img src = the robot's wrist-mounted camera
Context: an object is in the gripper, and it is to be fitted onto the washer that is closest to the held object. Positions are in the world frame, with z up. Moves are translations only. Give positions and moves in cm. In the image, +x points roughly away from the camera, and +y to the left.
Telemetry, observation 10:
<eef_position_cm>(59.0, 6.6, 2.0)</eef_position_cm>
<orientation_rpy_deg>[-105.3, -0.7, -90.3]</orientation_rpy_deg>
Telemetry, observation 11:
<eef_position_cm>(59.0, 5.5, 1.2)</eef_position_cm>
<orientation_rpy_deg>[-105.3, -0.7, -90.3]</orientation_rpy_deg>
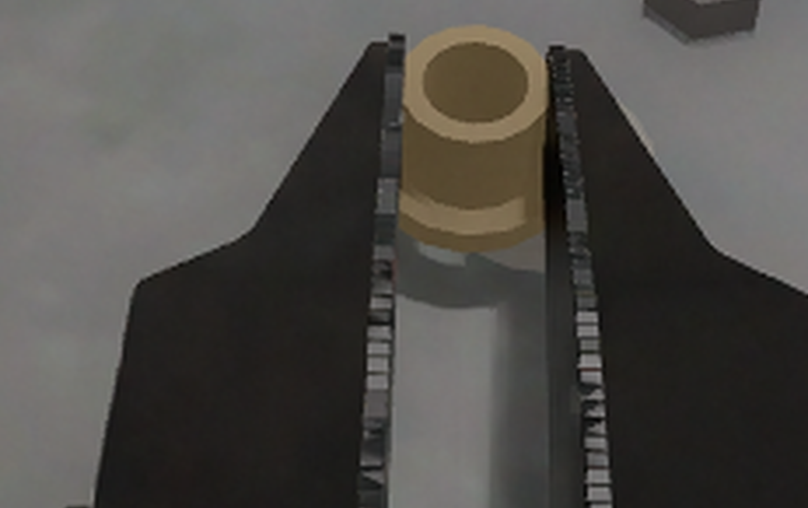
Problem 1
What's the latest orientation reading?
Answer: [-105.3, -0.7, -90.3]
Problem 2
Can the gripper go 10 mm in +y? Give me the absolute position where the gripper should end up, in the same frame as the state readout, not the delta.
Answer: (59.0, 6.5, 1.2)
